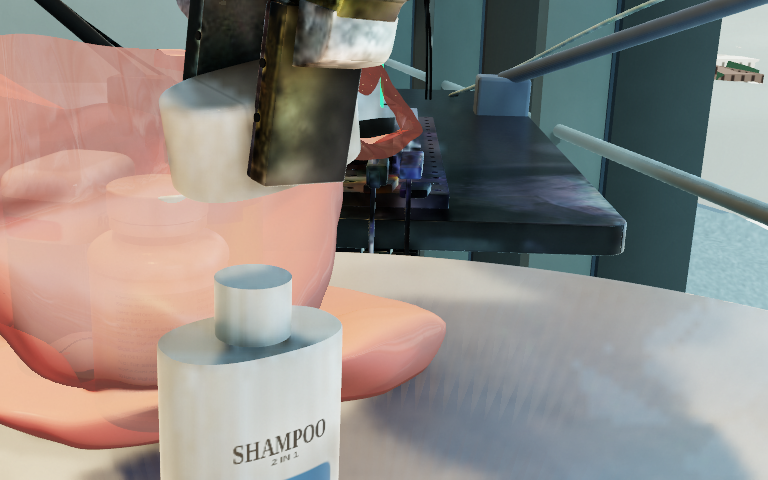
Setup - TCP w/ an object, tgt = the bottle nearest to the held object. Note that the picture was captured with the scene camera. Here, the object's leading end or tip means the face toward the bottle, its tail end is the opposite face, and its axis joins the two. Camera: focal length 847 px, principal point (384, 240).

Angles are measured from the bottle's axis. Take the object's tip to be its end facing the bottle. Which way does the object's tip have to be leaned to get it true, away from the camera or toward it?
Toward
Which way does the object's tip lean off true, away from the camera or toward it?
Away
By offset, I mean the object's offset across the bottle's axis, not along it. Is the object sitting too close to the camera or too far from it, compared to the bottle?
Too far
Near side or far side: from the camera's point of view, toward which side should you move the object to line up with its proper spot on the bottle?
Near side
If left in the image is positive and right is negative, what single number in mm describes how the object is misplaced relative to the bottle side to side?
-3.6 mm
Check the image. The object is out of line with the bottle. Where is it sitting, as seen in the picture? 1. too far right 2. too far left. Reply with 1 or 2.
1
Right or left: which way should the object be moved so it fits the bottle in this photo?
left
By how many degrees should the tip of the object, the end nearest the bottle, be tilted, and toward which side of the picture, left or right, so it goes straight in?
7° to the left
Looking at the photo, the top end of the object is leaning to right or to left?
left
